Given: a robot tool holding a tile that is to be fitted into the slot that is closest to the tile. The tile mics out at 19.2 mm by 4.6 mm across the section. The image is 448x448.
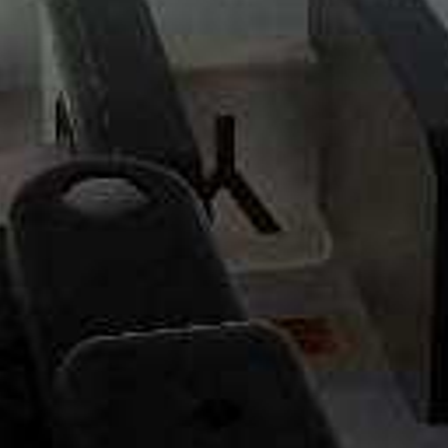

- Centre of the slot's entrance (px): (211, 342)
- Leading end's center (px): (215, 263)
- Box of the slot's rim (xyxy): [87, 315, 340, 369]
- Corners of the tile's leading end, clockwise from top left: (98, 257), (320, 242), (333, 269), (106, 285)
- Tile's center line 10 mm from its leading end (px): (216, 158)
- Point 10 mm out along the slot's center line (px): (210, 236)
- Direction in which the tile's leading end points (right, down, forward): [0.04, 0.93, 0.36]
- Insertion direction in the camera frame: [0.06, 0.94, 0.33]
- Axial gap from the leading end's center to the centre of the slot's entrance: 6.0 mm
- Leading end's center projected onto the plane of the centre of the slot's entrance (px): (216, 326)
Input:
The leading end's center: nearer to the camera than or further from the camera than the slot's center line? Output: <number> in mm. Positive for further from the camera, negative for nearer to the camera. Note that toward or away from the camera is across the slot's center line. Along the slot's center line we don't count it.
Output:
2.7
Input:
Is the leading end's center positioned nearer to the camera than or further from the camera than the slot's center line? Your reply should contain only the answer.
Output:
Further
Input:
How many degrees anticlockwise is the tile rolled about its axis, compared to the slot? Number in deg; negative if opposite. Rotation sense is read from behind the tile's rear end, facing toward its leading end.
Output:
1
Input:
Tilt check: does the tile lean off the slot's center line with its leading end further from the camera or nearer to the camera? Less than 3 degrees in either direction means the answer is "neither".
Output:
neither
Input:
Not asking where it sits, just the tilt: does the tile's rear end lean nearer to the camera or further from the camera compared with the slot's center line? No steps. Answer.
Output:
Nearer
